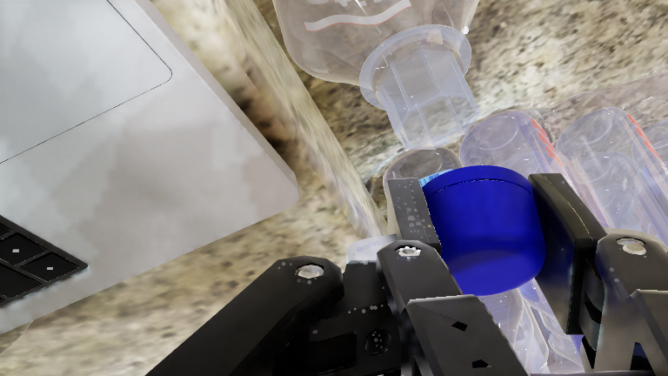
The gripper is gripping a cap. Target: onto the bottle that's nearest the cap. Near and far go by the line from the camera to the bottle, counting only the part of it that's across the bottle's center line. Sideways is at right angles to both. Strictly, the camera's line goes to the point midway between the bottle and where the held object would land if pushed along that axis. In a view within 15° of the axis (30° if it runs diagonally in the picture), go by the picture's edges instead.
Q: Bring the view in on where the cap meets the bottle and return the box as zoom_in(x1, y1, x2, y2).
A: zoom_in(280, 0, 610, 330)
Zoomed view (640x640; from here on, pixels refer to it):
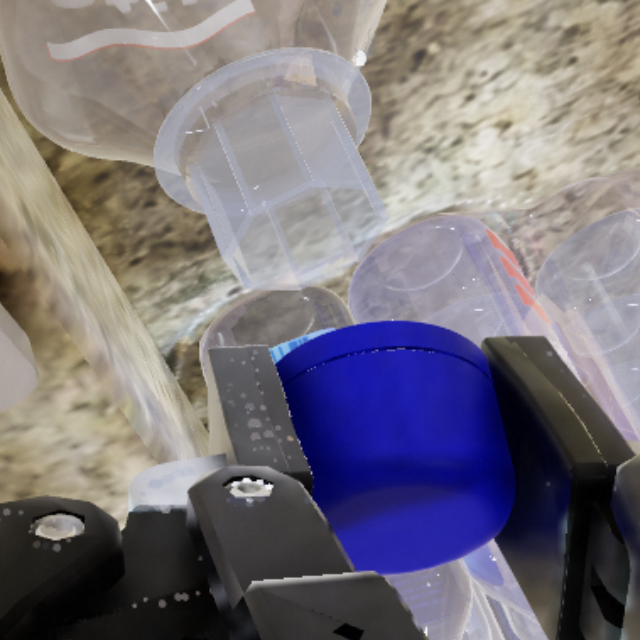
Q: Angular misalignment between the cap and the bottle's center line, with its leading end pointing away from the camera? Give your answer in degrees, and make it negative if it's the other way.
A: 6
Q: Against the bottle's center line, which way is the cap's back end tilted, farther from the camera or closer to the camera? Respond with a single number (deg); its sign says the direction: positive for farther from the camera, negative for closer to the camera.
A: -6
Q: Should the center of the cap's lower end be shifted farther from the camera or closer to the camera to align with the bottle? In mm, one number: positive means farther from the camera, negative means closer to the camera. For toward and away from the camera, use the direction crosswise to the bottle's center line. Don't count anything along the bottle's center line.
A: -2.0
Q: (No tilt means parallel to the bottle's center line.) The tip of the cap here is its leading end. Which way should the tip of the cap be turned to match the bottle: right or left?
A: Left
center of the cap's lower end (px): (372, 388)
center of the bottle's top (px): (306, 237)
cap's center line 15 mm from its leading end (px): (390, 490)
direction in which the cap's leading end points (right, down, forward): [-0.02, -0.81, 0.58]
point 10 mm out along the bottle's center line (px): (331, 294)
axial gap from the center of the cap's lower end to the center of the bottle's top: 24.4 mm
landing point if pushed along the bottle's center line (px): (310, 245)
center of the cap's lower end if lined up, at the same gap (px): (369, 381)
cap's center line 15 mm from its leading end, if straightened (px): (415, 488)
